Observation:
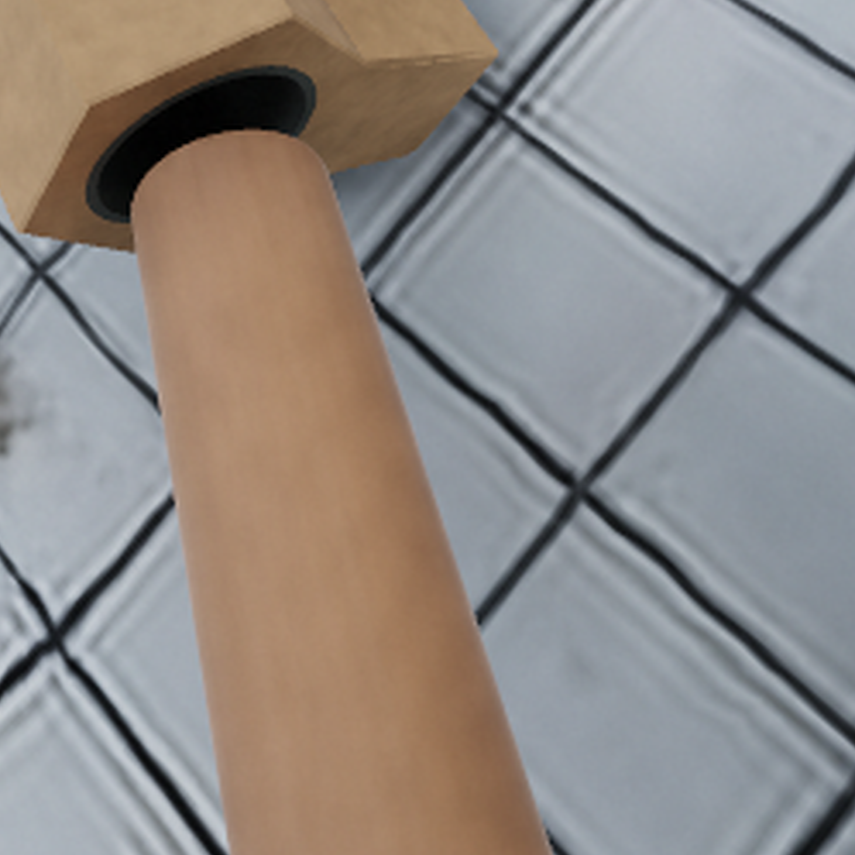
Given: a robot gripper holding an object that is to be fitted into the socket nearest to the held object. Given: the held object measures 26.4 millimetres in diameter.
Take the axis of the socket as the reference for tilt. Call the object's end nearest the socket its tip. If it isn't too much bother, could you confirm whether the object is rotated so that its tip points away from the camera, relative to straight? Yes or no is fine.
Yes
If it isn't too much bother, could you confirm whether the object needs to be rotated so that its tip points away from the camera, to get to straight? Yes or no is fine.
No
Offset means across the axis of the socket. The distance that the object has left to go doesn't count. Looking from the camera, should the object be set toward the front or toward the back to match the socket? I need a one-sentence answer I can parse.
It should be set toward the back.
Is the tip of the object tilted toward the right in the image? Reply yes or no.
yes
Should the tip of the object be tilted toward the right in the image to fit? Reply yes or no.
no
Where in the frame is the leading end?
[230, 196]
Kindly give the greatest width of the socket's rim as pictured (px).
232 px
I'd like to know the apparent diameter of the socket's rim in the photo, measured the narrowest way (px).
100 px
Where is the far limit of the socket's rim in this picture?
[227, 188]
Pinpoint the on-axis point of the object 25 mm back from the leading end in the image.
[270, 361]
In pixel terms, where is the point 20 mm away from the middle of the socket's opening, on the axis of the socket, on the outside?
[272, 271]
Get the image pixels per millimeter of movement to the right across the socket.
7.4
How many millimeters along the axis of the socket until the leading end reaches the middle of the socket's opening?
8.9 mm
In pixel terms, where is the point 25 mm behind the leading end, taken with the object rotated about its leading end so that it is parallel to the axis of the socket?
[322, 363]
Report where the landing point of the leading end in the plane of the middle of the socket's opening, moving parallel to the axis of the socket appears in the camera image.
[201, 142]
